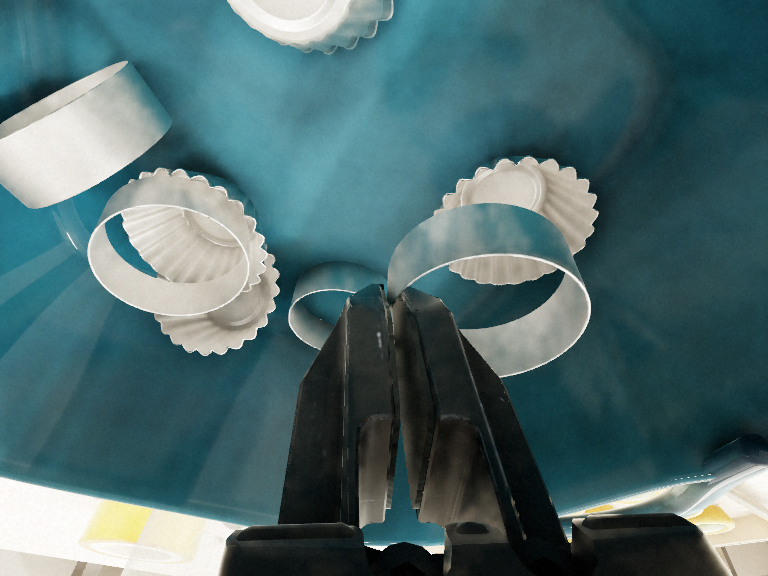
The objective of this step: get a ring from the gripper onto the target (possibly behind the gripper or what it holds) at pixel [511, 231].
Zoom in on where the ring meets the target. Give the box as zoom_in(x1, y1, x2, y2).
zoom_in(270, 10, 700, 440)
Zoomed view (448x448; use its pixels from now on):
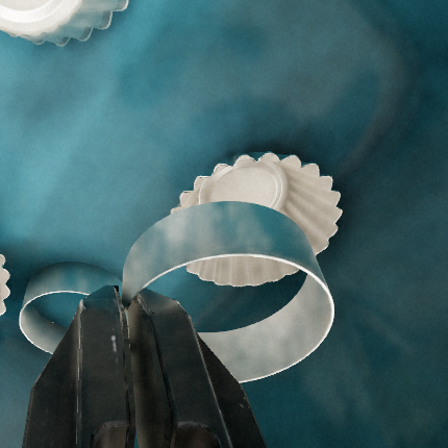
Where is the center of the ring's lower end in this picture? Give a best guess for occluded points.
x=214, y=277
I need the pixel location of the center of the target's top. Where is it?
x=251, y=230
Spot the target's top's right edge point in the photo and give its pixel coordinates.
x=343, y=210
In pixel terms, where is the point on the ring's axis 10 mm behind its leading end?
x=219, y=306
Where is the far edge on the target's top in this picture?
x=260, y=286
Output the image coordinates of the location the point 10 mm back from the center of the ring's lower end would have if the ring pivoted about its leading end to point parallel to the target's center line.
x=218, y=306
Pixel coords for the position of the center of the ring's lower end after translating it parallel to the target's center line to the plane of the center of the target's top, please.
x=204, y=205
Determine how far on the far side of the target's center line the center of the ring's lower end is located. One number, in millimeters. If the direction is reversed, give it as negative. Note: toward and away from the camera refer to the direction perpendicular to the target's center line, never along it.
-13.9
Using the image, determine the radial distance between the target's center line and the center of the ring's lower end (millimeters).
18.7
